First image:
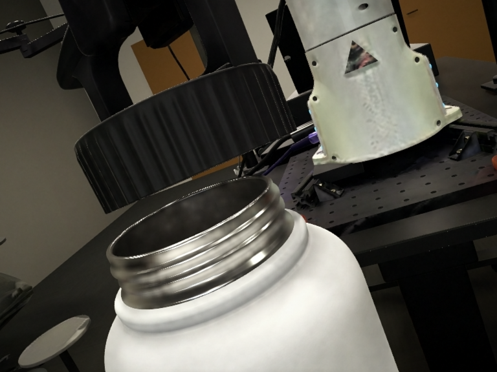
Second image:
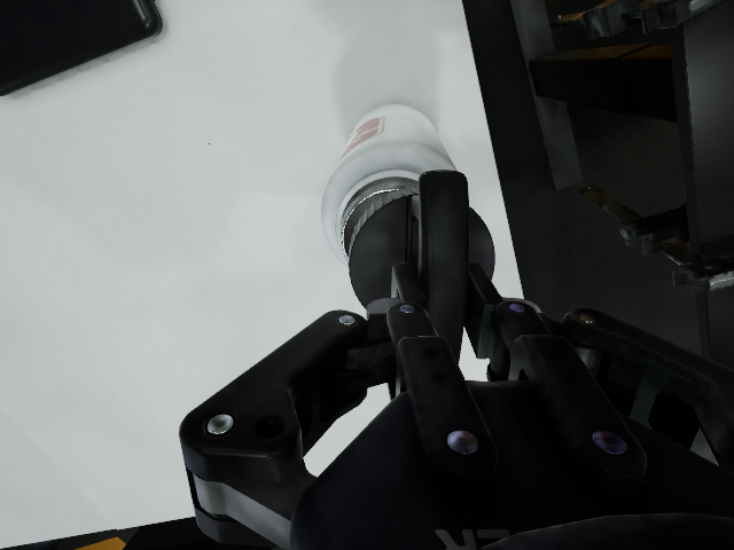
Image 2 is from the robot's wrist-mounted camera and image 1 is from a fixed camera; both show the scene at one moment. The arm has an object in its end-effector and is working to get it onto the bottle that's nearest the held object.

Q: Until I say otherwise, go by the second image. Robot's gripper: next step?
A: Swing the object's back end 6.3° left and 6.3° to the far side, pivoting on its leading end. Shift the object 10.5 mm left and 3.3 mm to the near side. Then push it straight on.
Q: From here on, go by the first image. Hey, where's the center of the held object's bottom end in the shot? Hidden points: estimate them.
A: (203, 171)
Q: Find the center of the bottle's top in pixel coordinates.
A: (189, 211)
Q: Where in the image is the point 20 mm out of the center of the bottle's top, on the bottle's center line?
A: (163, 155)
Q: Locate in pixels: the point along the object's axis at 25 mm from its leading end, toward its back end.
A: (172, 102)
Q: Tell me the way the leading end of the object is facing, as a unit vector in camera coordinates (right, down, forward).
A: [0.40, 0.91, 0.08]
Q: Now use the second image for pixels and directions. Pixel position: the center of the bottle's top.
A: (394, 240)
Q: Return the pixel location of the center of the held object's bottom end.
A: (415, 252)
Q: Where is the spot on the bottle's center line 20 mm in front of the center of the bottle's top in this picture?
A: (394, 256)
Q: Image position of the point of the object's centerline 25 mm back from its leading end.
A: (423, 268)
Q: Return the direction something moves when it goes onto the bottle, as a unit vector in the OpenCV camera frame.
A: [0.06, -0.46, 0.88]
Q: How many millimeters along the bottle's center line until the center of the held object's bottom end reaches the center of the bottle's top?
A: 9.2 mm
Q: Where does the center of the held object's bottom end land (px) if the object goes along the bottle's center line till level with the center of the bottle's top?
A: (414, 245)
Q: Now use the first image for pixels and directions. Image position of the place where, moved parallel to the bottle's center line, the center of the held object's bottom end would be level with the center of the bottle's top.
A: (214, 195)
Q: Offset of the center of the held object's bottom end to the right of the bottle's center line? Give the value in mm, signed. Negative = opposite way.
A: 9.7
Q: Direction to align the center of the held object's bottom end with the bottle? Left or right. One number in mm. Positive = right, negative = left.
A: -9.7
